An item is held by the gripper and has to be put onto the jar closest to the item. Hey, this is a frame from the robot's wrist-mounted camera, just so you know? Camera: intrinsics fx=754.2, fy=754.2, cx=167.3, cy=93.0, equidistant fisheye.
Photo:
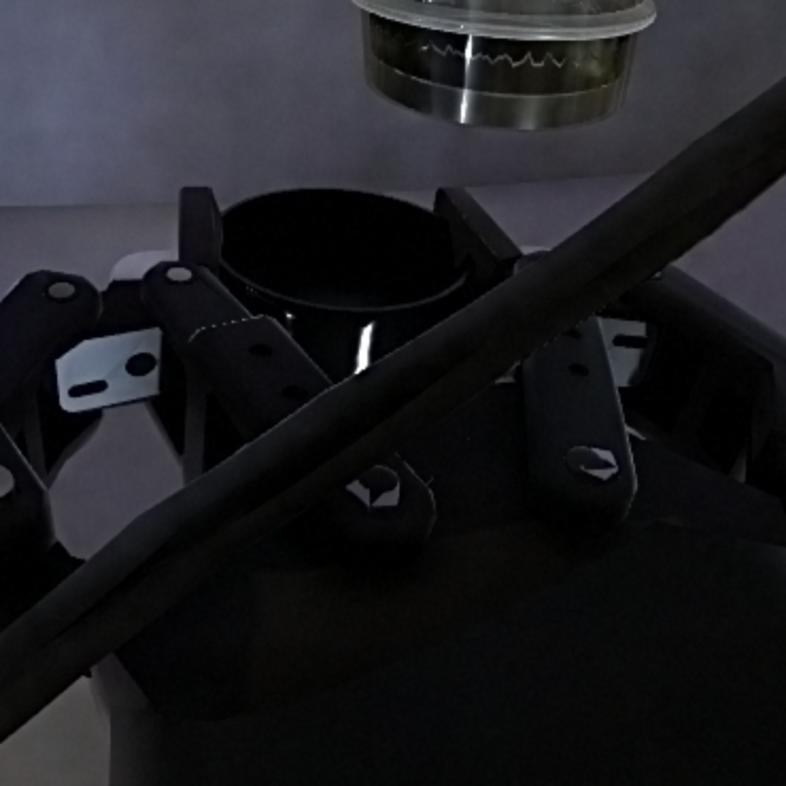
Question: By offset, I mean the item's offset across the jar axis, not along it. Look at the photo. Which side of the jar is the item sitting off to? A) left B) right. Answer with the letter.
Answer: A
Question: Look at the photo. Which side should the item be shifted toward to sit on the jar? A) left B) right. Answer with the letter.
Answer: B
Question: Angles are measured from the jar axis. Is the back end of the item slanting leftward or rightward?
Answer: It slants leftward.
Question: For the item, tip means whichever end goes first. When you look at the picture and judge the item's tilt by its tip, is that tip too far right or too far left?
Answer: The tip is too far right.
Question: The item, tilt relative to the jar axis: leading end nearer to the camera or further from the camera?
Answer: Further
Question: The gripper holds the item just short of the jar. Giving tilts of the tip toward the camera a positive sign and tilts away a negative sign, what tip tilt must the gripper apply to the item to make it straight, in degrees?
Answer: +5°
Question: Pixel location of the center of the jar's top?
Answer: (495,79)
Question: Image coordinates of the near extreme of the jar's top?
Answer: (505,132)
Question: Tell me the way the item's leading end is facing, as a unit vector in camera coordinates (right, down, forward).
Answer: [0.02, -0.96, -0.28]
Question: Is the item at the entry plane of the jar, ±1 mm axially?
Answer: No
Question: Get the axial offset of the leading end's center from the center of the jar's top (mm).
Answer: 34.5
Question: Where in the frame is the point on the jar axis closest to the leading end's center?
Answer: (475,244)
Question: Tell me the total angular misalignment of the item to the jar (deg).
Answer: 6
